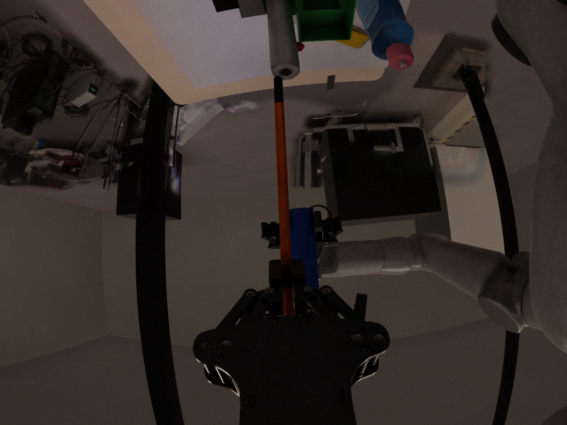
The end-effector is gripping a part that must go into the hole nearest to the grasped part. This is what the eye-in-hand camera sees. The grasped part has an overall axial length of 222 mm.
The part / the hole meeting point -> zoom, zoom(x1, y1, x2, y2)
zoom(240, 40, 340, 140)
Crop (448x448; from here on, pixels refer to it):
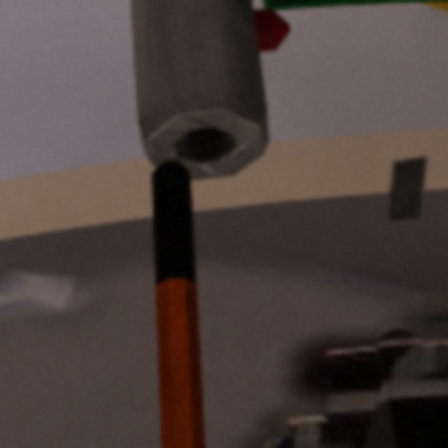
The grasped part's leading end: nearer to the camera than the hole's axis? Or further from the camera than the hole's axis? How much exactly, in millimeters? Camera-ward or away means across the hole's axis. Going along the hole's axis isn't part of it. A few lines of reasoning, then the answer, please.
Leading end at (170, 165), hole at (206, 147)
Gap along the axis ≈ 7.0 mm
Pushed straight in, it lands at (168, 137)
Its miss has a component of 13.0 px nearer to the camera
Scale that way ≈ 3.25 px/mm
Offset = 13.0 / 3.25 = 4.0 mm
Answer: Nearer, 4.0 mm
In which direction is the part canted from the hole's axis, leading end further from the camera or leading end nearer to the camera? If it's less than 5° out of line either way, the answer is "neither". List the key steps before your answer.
Leading end at (170, 165)
50 mm back along its center line: (181, 402)
If it were straight, that would be at (188, 403)
The difference has a component of 1.8 px nearer to the camera
At about 2.69 px/mm, that's 1.8 / 2.69 = 0.7 mm
Its back end leans asin(0.7 / 50) = 1° that way, so its leading end points further from the camera
Answer: neither
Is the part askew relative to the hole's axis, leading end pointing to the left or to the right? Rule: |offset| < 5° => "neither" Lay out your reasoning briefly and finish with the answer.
Leading end at (170, 165)
50 mm back along its center line: (181, 402)
If it were straight, that would be at (188, 403)
The difference has a component of 7.6 px to the left
At about 6.11 px/mm, that's 7.6 / 6.11 = 1.2 mm
Its back end leans asin(1.2 / 50) = 1° that way, so its leading end points to the right
Answer: neither
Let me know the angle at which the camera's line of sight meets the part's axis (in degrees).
51°
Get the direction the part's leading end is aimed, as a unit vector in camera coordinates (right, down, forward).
[-0.04, -0.98, 0.17]
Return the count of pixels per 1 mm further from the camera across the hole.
3.2
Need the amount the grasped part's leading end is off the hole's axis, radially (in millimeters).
7.9 mm
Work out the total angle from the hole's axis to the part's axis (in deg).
2°
